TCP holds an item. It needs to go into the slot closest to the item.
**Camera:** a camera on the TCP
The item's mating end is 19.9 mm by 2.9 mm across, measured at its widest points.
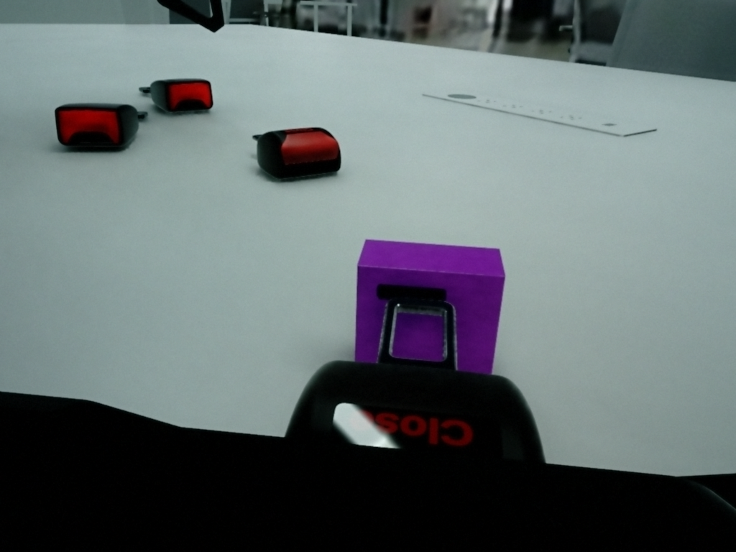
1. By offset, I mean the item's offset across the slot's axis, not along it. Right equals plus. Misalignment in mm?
3.1 mm
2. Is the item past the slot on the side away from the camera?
No
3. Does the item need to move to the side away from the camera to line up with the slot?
Yes
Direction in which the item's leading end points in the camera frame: [0.11, -0.51, 0.85]
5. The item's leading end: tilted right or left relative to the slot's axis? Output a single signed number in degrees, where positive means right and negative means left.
-1
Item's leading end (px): [420, 302]
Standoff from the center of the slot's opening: 18.2 mm
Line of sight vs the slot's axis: 26 degrees
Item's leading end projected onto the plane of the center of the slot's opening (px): [422, 275]
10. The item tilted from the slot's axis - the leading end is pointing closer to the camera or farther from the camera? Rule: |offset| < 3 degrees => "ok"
Closer
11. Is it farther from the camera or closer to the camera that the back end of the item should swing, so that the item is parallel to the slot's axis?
Closer
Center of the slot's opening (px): [411, 294]
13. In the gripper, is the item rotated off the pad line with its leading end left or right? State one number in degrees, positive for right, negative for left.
0
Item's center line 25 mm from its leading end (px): [417, 355]
